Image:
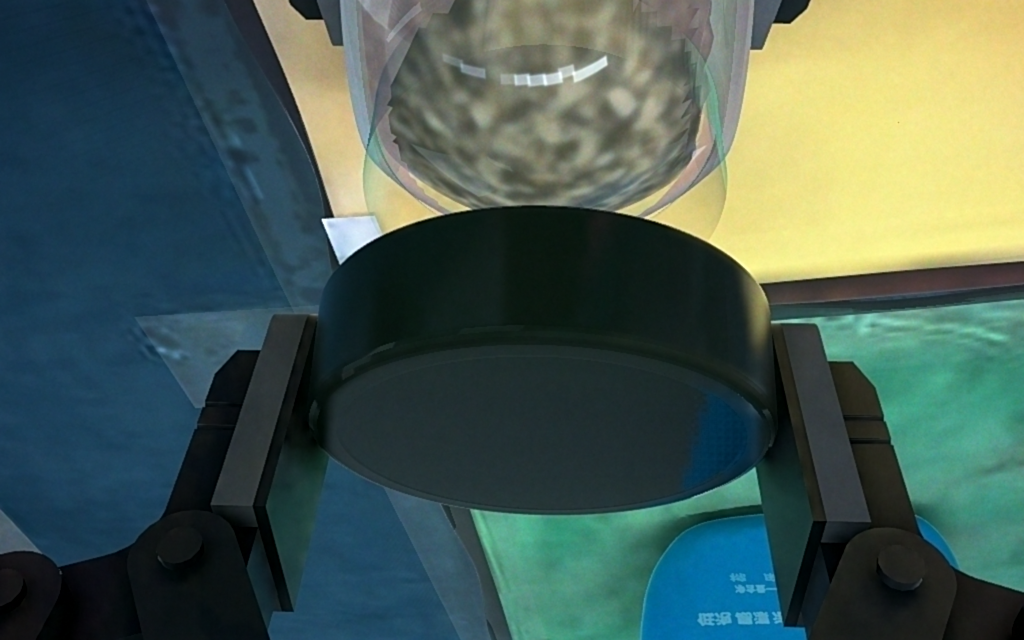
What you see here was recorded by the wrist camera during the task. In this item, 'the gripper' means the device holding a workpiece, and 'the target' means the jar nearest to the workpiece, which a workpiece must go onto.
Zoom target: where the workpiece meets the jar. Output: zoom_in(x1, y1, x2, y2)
zoom_in(260, 50, 850, 640)
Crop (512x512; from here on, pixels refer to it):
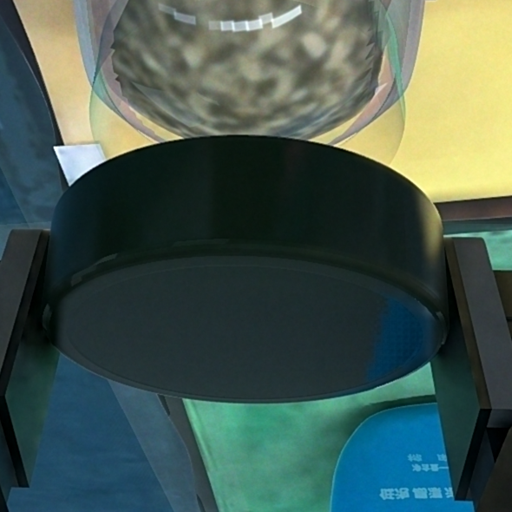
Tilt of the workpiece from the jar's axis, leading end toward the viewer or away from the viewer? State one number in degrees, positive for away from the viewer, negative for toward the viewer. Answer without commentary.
-12
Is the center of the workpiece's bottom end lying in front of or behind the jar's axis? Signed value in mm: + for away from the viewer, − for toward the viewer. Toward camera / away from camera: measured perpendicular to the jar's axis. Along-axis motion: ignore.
-0.4
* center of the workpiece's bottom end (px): (245, 241)
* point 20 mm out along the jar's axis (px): (245, 161)
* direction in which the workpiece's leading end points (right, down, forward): [0.04, -0.88, 0.48]
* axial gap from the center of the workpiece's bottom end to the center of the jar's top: 39.6 mm
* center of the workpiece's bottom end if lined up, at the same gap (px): (244, 243)
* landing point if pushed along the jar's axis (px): (248, 88)
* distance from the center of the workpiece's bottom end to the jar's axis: 0.4 mm
